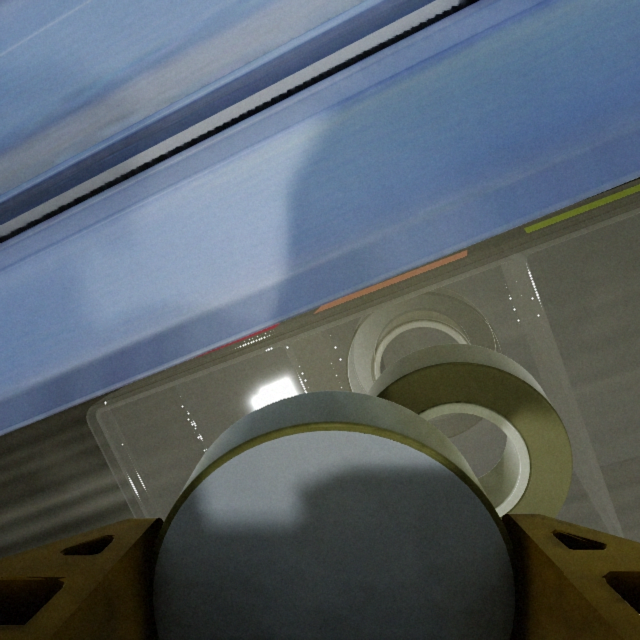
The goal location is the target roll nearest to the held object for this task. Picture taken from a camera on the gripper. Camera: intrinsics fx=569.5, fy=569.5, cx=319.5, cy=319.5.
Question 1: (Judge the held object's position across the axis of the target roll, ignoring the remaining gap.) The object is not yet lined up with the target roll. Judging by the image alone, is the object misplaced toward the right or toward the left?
Toward the left
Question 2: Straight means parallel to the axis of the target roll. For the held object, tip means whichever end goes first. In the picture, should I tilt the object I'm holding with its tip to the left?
No
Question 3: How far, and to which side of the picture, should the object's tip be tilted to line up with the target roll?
8° to the right
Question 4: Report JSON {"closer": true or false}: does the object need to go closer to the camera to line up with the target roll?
{"closer": false}
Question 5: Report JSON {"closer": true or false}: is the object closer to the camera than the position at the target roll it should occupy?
{"closer": true}
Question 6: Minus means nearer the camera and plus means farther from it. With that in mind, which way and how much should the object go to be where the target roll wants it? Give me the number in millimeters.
+8.1 mm
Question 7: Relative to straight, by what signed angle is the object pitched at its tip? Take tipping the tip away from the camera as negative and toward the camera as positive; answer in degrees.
-5°
